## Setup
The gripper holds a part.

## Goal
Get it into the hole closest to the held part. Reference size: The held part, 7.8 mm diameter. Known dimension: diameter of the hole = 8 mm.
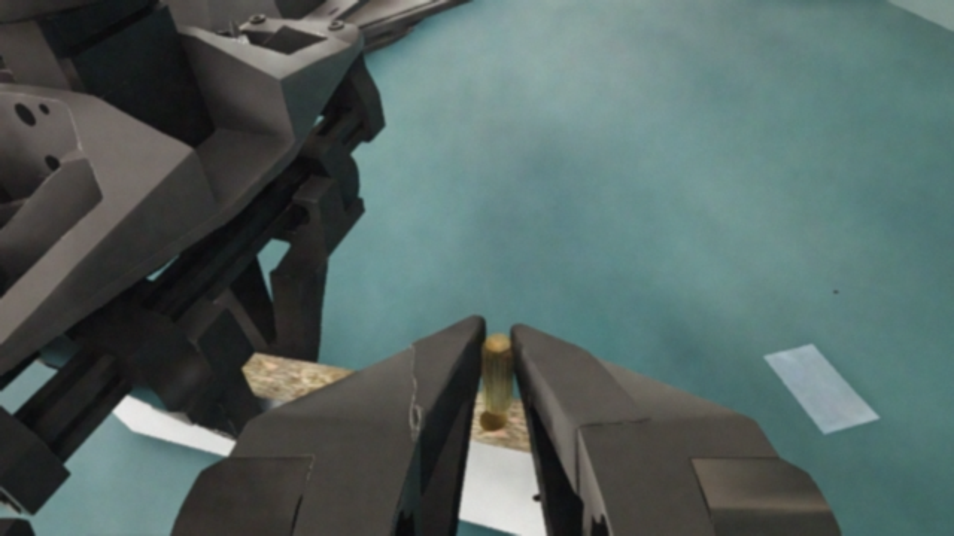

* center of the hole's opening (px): [493, 419]
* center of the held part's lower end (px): [497, 405]
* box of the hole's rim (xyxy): [479, 407, 508, 432]
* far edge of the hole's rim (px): [488, 408]
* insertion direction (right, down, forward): [0.27, 0.73, 0.63]
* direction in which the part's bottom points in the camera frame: [0.01, 0.74, 0.67]
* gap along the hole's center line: 7.8 mm
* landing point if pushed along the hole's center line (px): [504, 423]

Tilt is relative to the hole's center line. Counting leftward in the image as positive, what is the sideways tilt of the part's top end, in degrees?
-13.9°

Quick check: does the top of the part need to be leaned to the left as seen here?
Yes.

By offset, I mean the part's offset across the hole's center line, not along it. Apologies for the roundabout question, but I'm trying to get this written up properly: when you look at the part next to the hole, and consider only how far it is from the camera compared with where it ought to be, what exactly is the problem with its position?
It's too close to the camera

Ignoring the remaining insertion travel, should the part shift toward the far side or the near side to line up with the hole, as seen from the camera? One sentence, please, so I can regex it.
It should shift toward the far side.

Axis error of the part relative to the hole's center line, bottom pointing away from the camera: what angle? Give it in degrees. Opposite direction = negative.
5.6

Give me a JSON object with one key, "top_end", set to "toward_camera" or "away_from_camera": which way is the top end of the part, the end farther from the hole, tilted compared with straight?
{"top_end": "toward_camera"}

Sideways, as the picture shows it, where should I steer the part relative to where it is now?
Further left

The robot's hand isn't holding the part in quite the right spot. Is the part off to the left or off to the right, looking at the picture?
It's off to the right.
